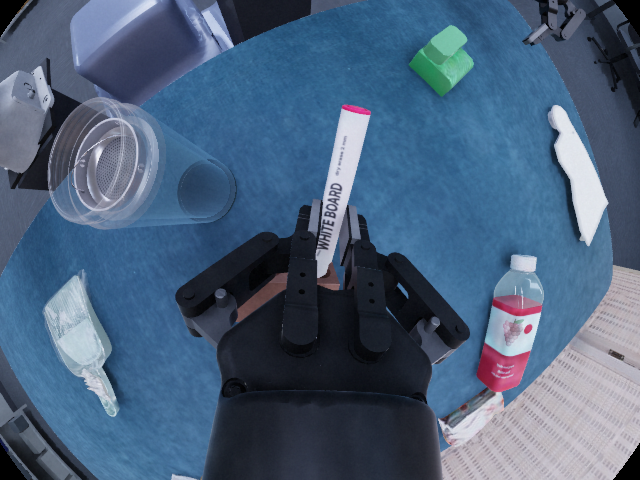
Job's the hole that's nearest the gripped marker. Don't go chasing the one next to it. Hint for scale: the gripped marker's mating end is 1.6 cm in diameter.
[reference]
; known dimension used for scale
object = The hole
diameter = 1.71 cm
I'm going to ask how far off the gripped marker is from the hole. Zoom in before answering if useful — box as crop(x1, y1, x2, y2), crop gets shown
crop(260, 200, 370, 310)
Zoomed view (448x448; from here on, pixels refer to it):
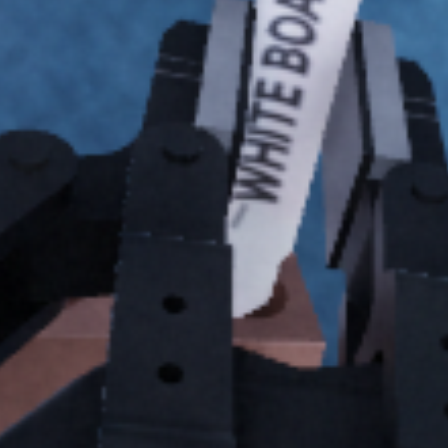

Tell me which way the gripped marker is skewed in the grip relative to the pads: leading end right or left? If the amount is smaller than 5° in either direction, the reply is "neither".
neither

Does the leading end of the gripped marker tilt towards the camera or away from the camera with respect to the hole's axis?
Away

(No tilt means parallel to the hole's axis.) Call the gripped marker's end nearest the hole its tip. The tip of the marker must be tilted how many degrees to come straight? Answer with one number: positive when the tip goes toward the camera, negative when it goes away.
+7°

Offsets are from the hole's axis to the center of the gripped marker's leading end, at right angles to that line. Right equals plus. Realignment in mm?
1.9 mm

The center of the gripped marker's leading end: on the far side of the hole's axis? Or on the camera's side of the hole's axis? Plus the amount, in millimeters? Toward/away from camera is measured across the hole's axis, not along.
Camera's side, 7.3 mm

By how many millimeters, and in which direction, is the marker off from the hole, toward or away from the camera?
7.3 mm toward the camera
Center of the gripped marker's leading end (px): (233, 306)
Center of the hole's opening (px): (246, 291)
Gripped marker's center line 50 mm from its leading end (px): (282, 98)
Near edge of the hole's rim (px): (240, 317)
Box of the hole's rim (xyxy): [205, 265, 287, 318]
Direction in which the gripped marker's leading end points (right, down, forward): [-0.17, 0.77, 0.61]
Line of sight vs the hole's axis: 53°
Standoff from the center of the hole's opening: 1.2 mm
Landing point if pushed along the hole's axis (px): (232, 310)
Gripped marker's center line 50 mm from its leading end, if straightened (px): (286, 80)
